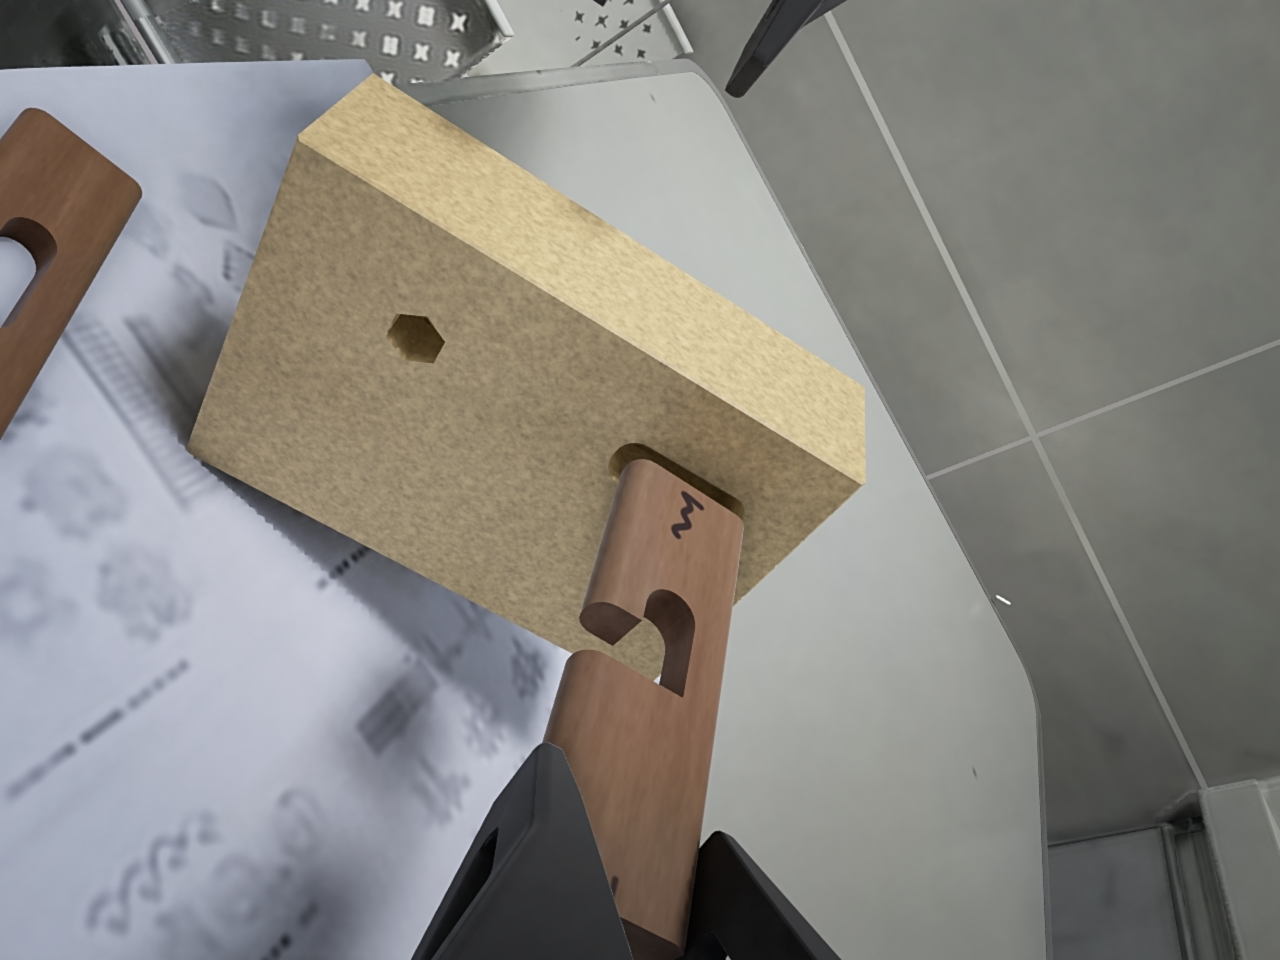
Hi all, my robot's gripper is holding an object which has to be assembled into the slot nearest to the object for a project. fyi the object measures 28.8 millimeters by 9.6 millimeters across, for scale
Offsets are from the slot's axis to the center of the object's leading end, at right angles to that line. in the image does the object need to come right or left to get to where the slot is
left

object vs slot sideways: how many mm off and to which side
1.8 mm, right

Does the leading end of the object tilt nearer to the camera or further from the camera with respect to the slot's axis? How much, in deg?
1.3 degrees nearer

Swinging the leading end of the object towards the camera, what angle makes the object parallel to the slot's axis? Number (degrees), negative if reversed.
-1.3

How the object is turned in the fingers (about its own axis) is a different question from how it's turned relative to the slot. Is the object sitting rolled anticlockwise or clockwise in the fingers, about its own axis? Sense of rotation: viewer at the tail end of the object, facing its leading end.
Clockwise

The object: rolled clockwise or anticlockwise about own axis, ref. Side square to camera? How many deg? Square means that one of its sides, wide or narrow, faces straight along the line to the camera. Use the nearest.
26.6 degrees clockwise

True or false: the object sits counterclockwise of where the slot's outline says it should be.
False.

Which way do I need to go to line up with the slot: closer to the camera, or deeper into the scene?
Deeper into the scene.

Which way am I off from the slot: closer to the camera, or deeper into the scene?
Closer to the camera.

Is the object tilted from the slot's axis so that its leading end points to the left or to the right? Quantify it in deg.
0.2 degrees right
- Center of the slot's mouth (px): (676, 490)
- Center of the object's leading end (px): (682, 502)
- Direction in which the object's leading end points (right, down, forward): [0.17, -0.64, 0.75]
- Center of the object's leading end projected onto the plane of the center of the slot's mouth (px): (687, 481)
